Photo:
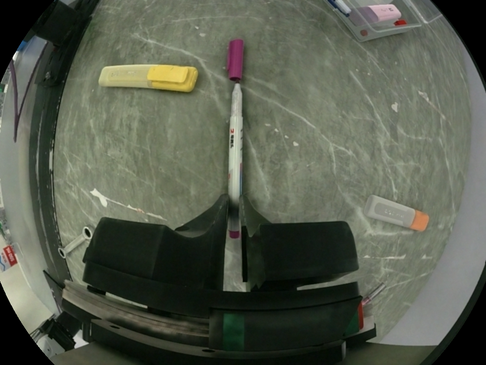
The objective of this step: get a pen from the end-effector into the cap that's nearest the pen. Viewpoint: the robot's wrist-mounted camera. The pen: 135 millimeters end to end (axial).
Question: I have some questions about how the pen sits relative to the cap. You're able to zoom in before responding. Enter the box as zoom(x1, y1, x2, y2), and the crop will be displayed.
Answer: zoom(180, 20, 280, 120)
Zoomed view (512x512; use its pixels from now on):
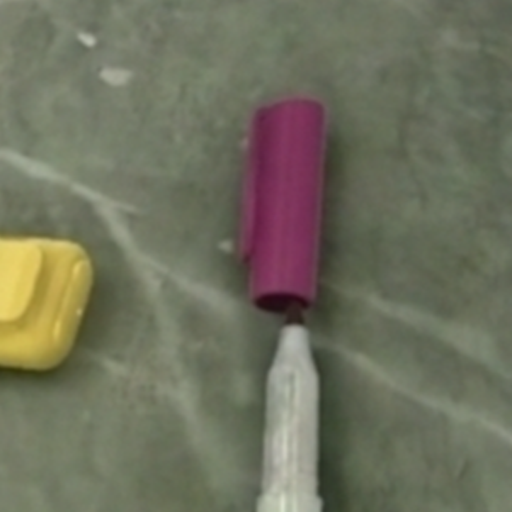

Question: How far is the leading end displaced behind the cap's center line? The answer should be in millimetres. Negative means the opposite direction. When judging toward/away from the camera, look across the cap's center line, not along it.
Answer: -4.5

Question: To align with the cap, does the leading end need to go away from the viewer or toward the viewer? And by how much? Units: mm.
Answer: 4.5 mm away

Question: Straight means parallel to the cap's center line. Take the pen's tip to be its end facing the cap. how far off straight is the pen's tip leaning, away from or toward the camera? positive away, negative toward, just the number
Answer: +4°

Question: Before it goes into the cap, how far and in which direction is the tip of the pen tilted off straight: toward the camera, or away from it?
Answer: 4° away from the camera

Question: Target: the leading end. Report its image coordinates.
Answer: (295, 301)

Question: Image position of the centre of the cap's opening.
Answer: (281, 303)

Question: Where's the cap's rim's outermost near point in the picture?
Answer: (282, 293)

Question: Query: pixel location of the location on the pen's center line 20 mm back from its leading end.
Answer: (291, 410)

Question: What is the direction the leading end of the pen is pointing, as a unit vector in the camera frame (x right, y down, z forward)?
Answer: [0.02, -0.99, -0.12]

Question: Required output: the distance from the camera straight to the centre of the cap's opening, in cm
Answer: 16.6 cm

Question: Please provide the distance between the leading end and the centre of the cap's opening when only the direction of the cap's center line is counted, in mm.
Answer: 1.4

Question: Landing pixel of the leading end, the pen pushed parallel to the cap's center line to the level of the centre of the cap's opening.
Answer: (295, 294)

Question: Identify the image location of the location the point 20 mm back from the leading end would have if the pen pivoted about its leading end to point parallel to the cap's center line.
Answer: (289, 412)
